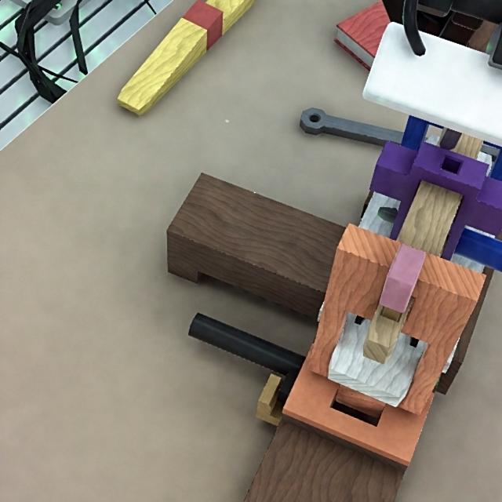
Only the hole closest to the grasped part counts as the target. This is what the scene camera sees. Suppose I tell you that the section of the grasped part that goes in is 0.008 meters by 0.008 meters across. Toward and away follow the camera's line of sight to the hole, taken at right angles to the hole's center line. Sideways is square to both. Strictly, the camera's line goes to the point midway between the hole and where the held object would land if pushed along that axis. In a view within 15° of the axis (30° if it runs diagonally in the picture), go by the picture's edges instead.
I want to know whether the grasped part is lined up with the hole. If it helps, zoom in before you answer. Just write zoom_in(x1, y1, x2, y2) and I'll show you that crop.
zoom_in(390, 100, 490, 200)
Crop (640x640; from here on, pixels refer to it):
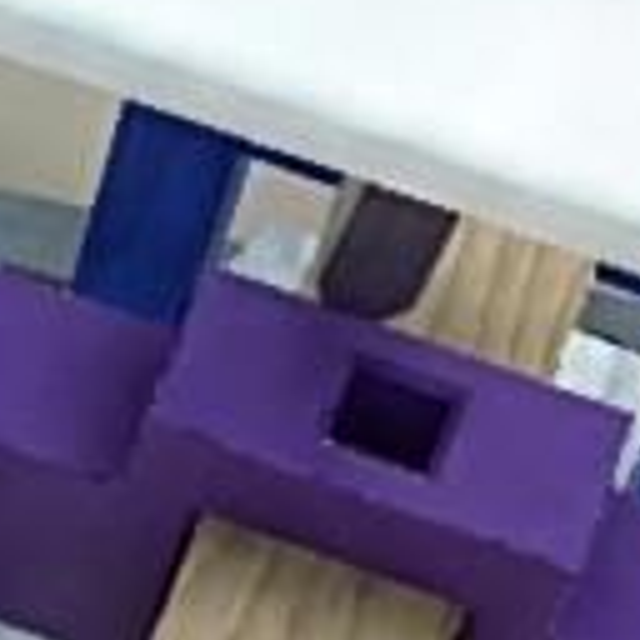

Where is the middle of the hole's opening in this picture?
[391, 413]

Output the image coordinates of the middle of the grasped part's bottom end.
[355, 291]

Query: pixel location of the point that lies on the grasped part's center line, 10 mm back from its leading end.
[388, 224]

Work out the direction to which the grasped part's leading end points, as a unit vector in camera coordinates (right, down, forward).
[-0.08, 0.43, 0.90]

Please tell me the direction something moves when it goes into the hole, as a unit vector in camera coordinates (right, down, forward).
[-0.06, 0.56, 0.82]

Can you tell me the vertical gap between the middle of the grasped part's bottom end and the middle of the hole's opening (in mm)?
3.6

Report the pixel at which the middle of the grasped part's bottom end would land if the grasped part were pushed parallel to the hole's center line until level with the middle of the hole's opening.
[344, 320]

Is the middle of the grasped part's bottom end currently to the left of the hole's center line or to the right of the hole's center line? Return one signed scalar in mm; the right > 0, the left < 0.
-6.0

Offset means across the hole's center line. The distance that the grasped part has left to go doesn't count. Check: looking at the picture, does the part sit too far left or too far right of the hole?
Too far left

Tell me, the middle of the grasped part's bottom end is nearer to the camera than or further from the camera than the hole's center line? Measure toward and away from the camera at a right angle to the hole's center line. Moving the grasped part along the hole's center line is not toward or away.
further

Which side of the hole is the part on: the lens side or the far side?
the far side

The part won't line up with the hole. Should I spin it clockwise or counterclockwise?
Spin it 11° clockwise.

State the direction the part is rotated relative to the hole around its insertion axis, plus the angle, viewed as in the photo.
counterclockwise, 11°

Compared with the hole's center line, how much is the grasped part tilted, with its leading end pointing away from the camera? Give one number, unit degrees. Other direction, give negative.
8

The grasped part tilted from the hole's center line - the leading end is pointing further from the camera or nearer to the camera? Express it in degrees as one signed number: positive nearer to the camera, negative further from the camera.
-8

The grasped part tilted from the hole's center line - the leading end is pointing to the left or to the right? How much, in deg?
4° left

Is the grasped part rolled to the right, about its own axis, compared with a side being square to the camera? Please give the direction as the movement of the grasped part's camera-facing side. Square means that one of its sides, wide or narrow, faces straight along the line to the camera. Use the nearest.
yes

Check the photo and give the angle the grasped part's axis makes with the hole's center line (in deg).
9

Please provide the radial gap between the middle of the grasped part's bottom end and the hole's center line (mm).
10.0
